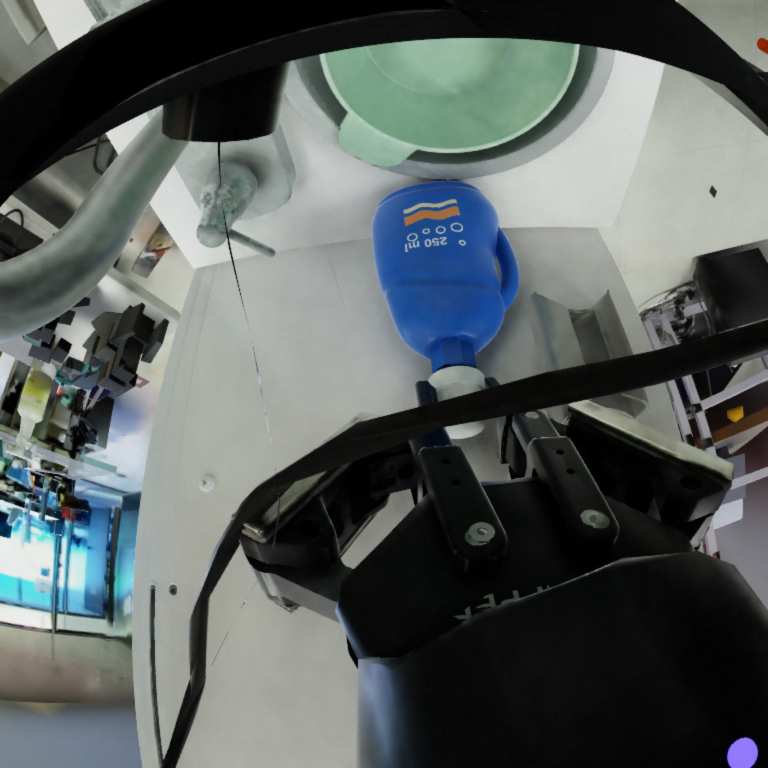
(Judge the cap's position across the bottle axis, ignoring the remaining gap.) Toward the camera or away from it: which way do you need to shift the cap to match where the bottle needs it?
Toward
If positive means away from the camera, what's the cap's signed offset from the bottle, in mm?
+4.0 mm
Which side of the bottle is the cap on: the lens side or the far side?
the far side
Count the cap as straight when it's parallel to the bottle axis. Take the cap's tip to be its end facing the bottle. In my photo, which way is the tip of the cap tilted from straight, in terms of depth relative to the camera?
Away from the camera
